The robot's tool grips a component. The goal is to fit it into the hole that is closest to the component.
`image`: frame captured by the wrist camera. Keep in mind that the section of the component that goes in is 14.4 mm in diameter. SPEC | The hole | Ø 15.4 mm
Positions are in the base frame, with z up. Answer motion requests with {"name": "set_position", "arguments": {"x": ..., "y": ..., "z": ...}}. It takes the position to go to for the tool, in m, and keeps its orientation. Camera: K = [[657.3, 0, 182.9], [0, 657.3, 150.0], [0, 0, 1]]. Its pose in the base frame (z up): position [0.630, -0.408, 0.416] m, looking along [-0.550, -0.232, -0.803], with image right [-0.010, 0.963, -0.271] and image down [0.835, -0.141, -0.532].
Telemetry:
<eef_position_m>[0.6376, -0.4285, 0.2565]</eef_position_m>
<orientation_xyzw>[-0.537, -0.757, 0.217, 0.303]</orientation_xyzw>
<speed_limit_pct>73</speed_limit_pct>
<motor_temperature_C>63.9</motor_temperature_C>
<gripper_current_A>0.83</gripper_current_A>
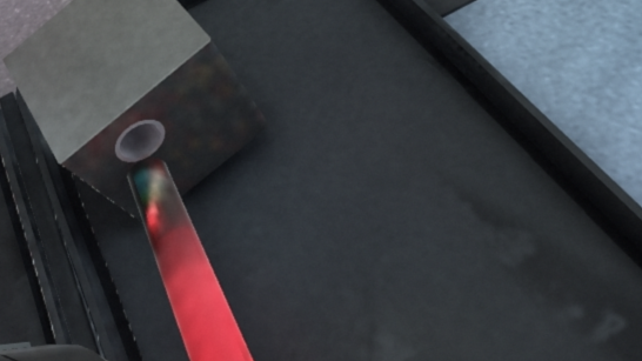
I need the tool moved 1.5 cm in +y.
{"name": "set_position", "arguments": {"x": 0.6376, "y": -0.4135, "z": 0.2565}}
